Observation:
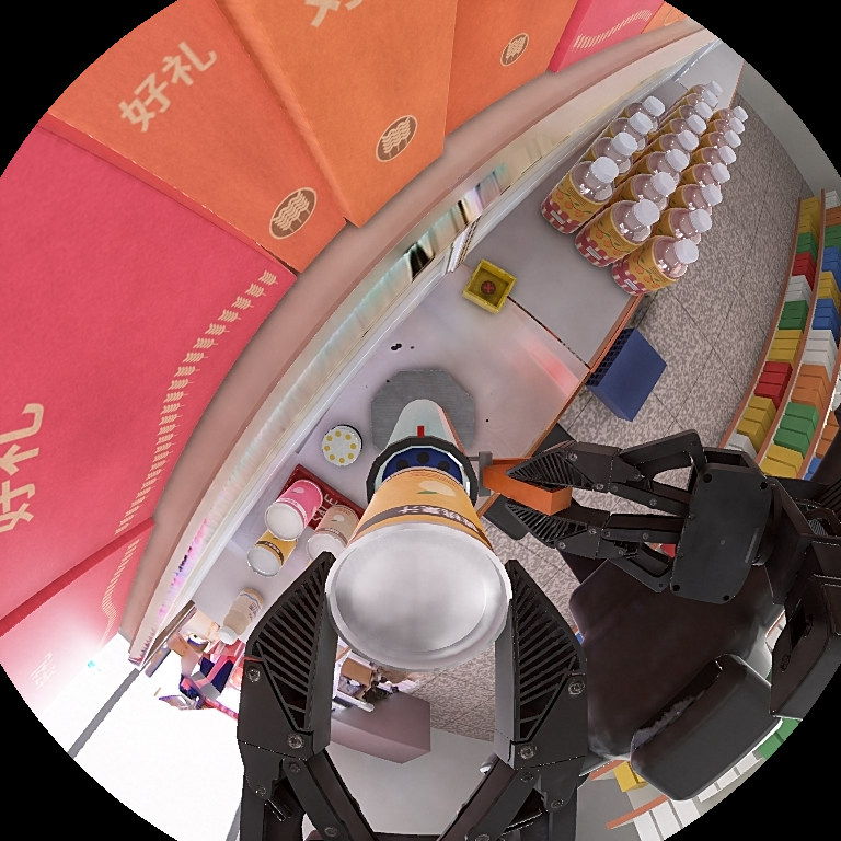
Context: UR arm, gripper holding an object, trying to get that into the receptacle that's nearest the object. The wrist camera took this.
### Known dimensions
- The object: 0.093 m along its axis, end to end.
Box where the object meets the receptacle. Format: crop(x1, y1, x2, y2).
crop(250, 360, 620, 730)
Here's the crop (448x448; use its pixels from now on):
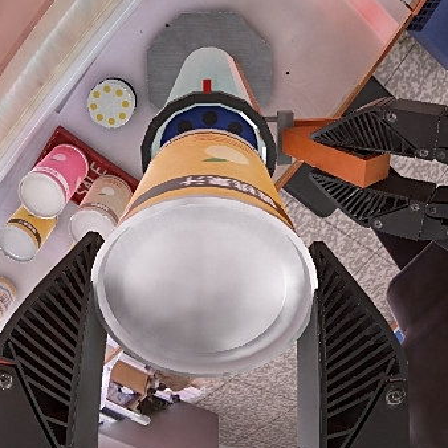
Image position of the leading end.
(207, 190)
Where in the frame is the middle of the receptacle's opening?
(208, 159)
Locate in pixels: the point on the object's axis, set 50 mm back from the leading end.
(205, 234)
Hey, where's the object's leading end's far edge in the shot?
(206, 246)
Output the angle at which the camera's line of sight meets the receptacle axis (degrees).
22°
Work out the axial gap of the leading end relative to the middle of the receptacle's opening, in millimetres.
39.7 mm
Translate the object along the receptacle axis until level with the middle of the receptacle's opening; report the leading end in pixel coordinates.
(207, 159)
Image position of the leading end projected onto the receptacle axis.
(208, 189)
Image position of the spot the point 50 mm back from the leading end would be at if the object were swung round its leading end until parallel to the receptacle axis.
(206, 248)
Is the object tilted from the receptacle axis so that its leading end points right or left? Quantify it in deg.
0°
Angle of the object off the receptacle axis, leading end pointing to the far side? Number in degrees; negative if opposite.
7
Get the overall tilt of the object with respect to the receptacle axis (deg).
7°
